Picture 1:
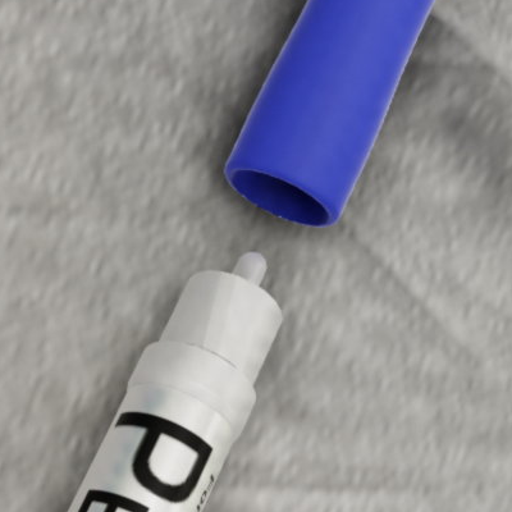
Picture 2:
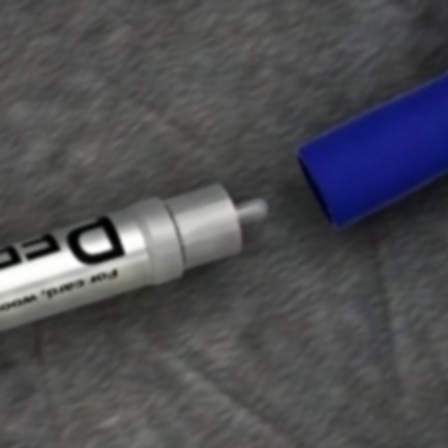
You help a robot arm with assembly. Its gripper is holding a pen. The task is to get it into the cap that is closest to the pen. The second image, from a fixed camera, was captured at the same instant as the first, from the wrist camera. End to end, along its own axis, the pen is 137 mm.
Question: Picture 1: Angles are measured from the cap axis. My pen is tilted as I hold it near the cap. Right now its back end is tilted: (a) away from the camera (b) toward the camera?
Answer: b
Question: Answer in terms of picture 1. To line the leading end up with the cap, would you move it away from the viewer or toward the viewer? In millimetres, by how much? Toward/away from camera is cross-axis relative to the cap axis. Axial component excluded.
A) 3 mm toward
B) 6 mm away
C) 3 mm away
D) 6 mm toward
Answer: C
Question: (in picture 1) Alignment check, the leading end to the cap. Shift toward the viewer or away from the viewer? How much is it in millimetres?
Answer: 3 mm away
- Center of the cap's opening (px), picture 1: [279, 198]
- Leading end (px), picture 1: [257, 255]
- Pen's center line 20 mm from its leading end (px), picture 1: [197, 381]
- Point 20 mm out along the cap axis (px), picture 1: [217, 332]
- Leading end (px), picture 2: [267, 205]
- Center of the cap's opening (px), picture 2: [315, 189]
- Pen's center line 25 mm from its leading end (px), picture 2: [138, 246]
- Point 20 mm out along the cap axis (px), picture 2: [216, 240]
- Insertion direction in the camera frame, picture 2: [0.89, -0.46, 0.03]
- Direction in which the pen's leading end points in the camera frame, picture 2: [0.93, -0.29, 0.22]
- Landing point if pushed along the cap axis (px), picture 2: [313, 182]
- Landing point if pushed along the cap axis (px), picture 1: [285, 193]
